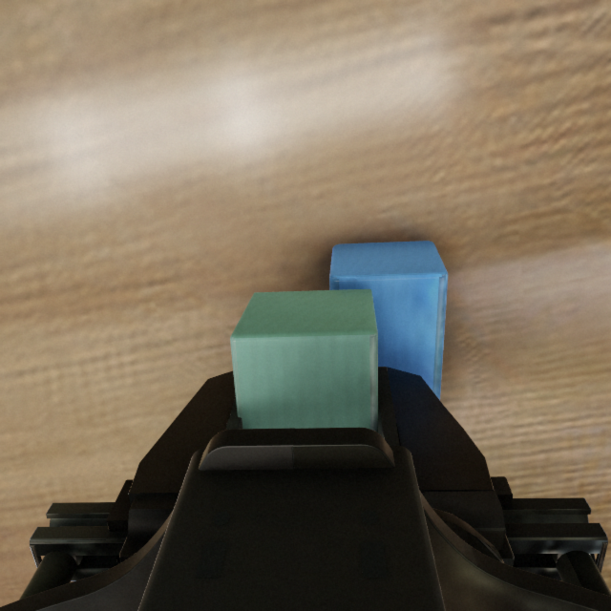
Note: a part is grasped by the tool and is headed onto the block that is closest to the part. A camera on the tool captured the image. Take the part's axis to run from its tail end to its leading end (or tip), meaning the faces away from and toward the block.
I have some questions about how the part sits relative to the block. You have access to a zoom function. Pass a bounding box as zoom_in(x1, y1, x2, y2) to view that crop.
zoom_in(100, 180, 480, 560)
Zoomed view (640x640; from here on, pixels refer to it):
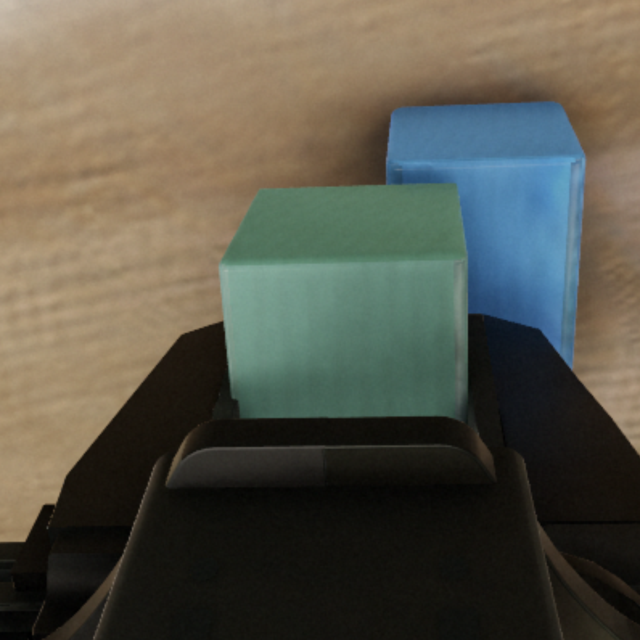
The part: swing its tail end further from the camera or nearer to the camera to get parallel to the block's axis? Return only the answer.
Further
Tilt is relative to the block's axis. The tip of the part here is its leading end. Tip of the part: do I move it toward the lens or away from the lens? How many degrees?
Toward the lens, 4°
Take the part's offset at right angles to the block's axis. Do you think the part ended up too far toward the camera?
No
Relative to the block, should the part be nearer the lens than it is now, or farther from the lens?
Nearer
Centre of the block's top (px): (483, 335)
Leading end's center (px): (364, 367)
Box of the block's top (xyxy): [386, 155, 587, 485]
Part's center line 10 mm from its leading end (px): (362, 399)
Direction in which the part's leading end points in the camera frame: [0.04, -0.32, 0.95]
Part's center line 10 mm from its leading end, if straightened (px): (362, 403)
